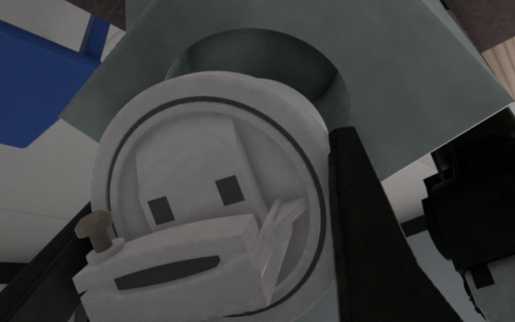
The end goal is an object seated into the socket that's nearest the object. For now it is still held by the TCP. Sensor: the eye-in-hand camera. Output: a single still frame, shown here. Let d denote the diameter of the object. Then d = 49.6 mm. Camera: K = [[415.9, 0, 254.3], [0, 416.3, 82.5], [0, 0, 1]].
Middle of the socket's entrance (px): (254, 115)
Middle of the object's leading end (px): (258, 150)
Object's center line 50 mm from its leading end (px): (183, 242)
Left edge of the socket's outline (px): (160, 101)
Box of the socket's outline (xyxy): [161, 28, 350, 183]
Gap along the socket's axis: 11 mm
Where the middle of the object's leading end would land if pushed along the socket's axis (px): (261, 125)
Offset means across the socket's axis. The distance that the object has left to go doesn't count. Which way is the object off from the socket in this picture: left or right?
right
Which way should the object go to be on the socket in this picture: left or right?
left
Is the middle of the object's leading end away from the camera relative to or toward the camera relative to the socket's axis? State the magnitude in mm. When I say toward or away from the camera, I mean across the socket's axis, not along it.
Away, 3 mm
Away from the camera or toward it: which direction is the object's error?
Away from the camera.
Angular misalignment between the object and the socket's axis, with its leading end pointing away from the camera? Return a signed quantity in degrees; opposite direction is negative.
23
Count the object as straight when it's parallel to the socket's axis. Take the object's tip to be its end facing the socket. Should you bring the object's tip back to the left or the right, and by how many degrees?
The left, 12°
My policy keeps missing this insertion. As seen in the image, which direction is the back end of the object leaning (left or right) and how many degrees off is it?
Left, 12 degrees
